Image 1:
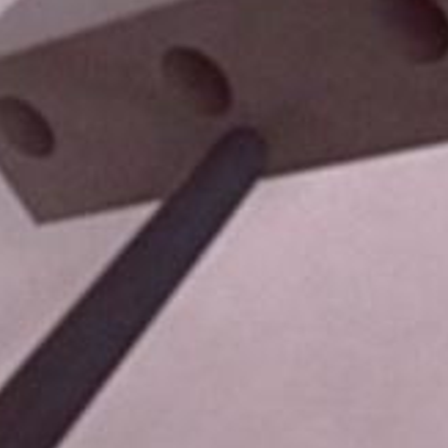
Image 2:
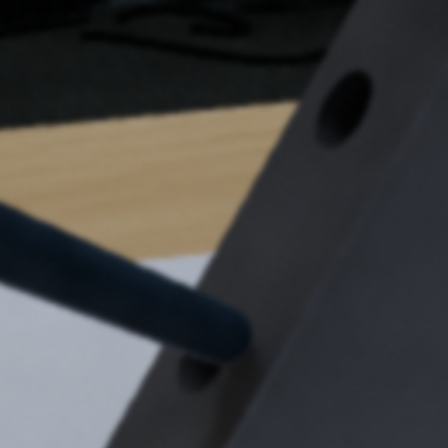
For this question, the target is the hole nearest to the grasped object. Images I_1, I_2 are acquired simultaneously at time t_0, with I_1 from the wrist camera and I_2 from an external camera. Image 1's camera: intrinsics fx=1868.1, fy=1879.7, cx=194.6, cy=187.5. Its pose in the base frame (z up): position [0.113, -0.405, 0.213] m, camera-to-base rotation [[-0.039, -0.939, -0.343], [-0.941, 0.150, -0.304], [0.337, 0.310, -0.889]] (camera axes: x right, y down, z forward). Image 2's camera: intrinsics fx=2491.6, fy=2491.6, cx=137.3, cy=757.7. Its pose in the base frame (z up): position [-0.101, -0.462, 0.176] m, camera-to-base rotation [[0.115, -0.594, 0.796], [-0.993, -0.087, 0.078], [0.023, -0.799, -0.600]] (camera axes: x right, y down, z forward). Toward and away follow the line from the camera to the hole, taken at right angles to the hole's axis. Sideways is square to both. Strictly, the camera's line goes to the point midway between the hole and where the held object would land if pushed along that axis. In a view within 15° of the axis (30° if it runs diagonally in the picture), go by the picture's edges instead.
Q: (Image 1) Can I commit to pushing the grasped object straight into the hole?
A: No. Tilt the grasped object's tail end 4.6 degrees towards the camera, pivoting on its leading end. Move the grasped object 6.2 mm left. Then slide it straight in.
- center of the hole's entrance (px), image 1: (195, 81)
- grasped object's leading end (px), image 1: (255, 138)
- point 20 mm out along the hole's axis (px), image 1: (43, 246)
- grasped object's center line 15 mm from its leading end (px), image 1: (145, 273)
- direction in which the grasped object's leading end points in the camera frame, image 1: [0.54, -0.65, 0.54]
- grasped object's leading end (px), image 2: (244, 343)
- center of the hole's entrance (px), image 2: (203, 356)
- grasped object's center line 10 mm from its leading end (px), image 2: (139, 300)
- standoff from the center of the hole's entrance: 0.6 mm
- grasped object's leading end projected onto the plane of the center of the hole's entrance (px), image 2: (250, 346)
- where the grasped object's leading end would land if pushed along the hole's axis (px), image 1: (259, 133)
